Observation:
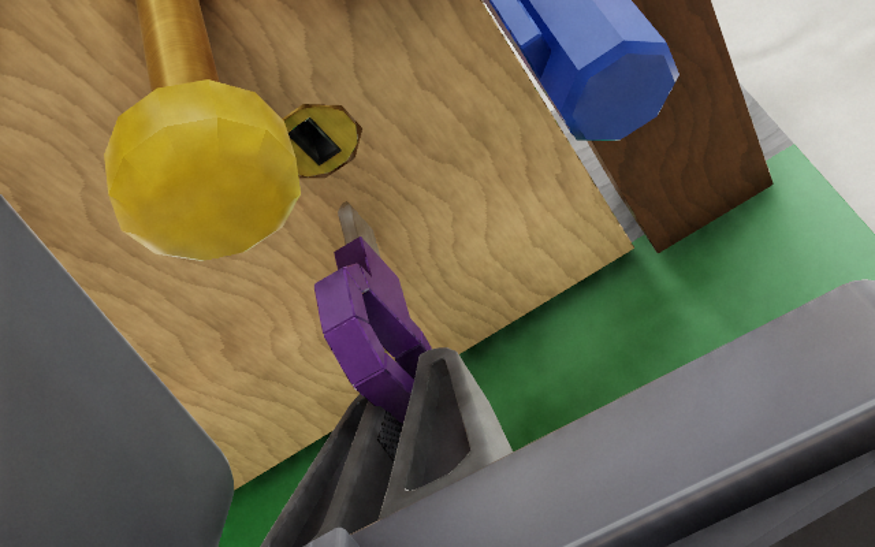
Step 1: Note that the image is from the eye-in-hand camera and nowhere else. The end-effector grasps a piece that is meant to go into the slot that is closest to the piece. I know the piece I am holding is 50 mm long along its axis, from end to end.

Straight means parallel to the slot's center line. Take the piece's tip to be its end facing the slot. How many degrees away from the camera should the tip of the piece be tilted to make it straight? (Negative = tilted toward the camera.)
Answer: -6.1°
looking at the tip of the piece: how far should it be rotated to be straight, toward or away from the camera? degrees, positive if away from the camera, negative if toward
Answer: -6.1°
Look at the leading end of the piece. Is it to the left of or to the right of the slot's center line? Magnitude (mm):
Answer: 3 mm right
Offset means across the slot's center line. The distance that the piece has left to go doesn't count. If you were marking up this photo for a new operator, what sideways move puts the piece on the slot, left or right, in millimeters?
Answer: Left, 3 mm
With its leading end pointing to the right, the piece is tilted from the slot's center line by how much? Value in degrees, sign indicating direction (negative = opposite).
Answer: +3.8
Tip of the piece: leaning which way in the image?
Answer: Right
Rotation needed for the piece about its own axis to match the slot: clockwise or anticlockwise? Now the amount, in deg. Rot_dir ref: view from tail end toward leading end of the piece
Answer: 0.3° anticlockwise
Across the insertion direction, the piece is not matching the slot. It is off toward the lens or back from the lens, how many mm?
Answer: Back from the lens, 6 mm.
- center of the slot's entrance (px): [314, 142]
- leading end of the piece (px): [353, 213]
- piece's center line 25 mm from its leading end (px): [376, 301]
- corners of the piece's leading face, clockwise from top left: [337, 203], [347, 197], [369, 223], [359, 228]
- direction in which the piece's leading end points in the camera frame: [-0.23, -0.68, 0.70]
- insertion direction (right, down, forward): [-0.31, -0.72, 0.62]
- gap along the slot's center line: 17 mm
